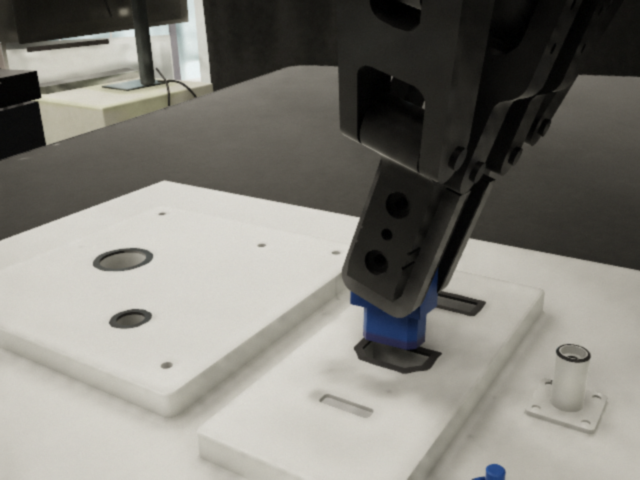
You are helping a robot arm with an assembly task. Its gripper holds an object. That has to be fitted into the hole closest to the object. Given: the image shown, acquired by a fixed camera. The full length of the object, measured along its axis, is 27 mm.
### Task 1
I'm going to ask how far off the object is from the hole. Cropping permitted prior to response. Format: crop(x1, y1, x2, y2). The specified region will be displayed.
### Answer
crop(340, 250, 470, 380)
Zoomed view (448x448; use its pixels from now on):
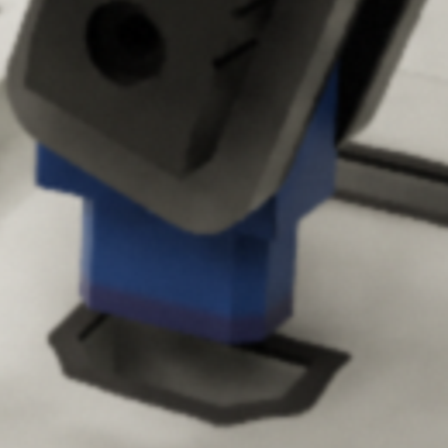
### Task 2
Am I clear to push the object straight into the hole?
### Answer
Not yet. Swing the object's back end 7 degrees to the near side, pivoting on its bottom. Shift the object 3 mm to the near side. Then guide it straight in.
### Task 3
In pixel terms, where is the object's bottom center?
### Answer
(179, 309)
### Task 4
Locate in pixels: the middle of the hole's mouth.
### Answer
(182, 357)
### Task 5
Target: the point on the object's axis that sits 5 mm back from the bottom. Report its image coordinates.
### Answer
(181, 252)
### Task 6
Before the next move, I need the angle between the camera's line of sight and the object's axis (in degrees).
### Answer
66 degrees
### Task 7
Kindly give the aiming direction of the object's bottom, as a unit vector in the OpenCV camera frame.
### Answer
[0.00, 0.96, 0.27]
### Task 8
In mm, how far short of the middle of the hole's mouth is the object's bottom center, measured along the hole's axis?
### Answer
3 mm
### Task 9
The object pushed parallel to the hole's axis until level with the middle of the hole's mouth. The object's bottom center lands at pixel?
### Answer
(179, 337)
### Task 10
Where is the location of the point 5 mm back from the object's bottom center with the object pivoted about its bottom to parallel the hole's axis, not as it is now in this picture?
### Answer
(180, 255)
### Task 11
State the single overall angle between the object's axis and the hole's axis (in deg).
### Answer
7 degrees
